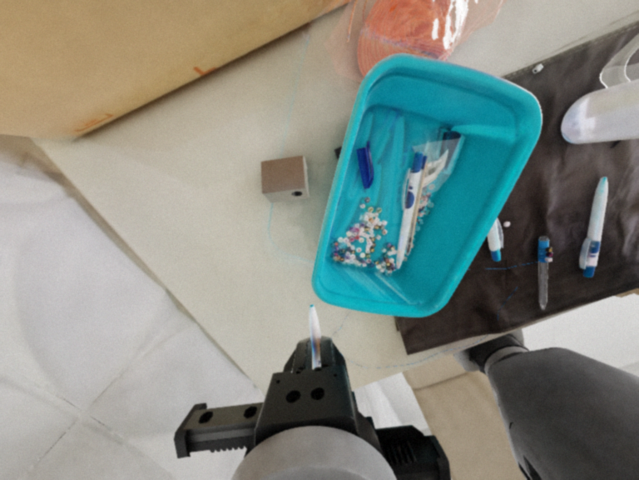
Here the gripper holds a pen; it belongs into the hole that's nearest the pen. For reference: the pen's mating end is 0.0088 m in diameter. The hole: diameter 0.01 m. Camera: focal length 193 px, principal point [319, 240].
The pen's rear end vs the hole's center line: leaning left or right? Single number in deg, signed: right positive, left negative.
2
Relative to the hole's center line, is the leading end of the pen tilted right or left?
Left
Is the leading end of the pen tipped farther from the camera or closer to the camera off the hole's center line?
Closer
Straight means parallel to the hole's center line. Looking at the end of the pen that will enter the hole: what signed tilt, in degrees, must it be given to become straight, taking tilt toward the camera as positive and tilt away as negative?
-13°
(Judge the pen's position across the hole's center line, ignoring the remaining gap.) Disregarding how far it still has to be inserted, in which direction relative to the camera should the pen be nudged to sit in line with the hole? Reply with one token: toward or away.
toward
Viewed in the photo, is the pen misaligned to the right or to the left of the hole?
Right
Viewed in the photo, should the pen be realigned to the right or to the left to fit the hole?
Left
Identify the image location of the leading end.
[311, 304]
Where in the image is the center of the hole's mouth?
[297, 193]
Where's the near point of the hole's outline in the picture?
[296, 191]
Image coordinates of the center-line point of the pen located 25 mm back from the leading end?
[314, 333]
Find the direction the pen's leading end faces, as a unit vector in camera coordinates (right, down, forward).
[-0.11, -0.99, -0.03]
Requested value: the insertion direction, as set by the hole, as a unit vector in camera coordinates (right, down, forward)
[-0.09, -0.98, 0.20]
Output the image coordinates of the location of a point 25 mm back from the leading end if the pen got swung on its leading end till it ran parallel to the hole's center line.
[314, 335]
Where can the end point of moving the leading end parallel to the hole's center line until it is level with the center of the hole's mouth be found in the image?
[303, 196]
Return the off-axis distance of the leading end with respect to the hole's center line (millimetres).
8
